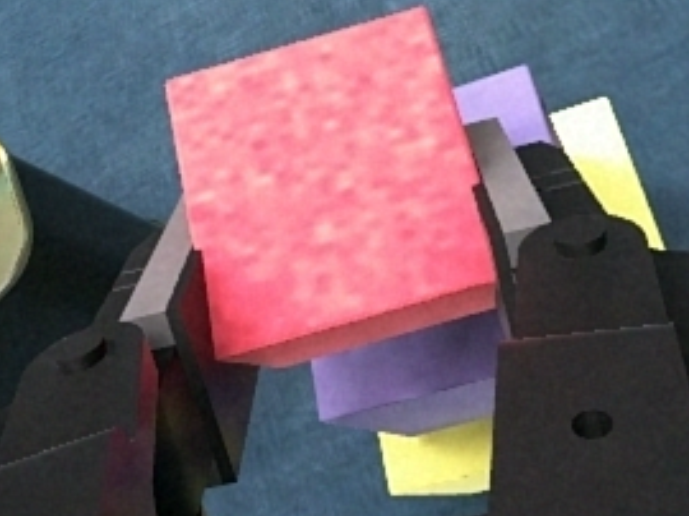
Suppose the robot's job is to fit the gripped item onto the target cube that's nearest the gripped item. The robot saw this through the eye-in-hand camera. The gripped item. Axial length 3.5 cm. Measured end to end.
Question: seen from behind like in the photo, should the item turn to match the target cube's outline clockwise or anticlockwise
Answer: clockwise

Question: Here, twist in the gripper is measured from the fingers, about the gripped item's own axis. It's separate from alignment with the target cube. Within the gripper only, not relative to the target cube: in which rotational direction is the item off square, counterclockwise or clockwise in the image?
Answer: Counterclockwise

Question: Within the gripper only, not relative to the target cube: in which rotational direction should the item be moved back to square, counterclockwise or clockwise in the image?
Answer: Clockwise

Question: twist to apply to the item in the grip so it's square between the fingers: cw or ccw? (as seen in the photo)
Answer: cw

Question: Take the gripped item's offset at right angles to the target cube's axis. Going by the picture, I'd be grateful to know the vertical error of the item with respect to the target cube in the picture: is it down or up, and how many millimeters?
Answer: Down, 2.0 mm

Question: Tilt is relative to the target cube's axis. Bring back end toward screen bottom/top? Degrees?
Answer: Toward screen top, 6°

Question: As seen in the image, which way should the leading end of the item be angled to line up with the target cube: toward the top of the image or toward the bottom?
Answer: bottom

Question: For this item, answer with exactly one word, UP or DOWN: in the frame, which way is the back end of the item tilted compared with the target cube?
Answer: DOWN

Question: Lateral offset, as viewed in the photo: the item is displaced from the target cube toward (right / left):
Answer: Left

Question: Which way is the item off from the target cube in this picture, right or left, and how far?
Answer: Left, 5.9 mm

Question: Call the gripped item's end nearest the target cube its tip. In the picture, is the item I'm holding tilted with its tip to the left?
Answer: Yes

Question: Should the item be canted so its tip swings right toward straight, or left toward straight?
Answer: Right
